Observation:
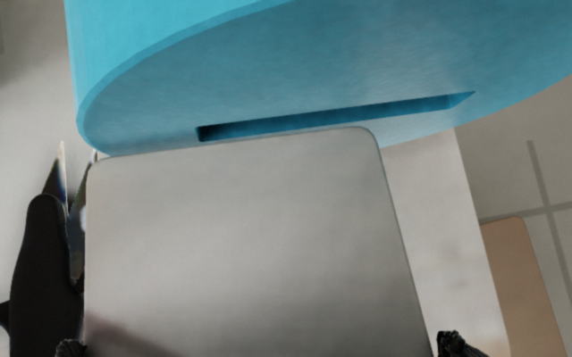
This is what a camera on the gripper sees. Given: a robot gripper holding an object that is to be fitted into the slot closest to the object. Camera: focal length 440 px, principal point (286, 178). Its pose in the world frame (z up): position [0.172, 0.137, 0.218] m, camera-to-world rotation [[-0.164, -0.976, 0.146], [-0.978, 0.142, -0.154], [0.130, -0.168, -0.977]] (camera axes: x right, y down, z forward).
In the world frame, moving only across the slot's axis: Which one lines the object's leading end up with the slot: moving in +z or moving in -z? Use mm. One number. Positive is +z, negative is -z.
4.7
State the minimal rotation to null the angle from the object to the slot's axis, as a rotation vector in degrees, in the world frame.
[0, -13, 2]
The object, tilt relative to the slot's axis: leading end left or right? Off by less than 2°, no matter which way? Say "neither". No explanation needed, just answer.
neither
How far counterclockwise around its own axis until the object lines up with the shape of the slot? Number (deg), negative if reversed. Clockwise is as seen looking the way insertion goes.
-3
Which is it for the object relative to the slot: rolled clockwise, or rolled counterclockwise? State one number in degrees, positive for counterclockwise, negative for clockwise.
3
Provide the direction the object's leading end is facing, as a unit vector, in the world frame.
[0.97, -0.04, -0.23]
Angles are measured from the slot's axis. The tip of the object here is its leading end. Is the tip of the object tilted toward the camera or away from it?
away
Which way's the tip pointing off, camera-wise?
Away from the camera.
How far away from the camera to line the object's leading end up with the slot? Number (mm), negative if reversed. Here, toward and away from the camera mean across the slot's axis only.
-0.1
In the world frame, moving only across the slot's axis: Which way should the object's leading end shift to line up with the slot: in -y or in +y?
-y
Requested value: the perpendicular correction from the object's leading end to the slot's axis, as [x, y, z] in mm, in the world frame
[0.0, -26.7, 4.7]
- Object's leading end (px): (235, 151)
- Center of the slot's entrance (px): (335, 117)
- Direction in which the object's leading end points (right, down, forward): [-0.15, -0.91, 0.38]
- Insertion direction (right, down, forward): [-0.16, -0.98, 0.15]
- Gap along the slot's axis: 4.4 mm
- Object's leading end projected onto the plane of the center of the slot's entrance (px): (232, 134)
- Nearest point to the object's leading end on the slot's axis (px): (339, 133)
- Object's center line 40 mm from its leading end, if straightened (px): (259, 309)
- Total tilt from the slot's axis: 14°
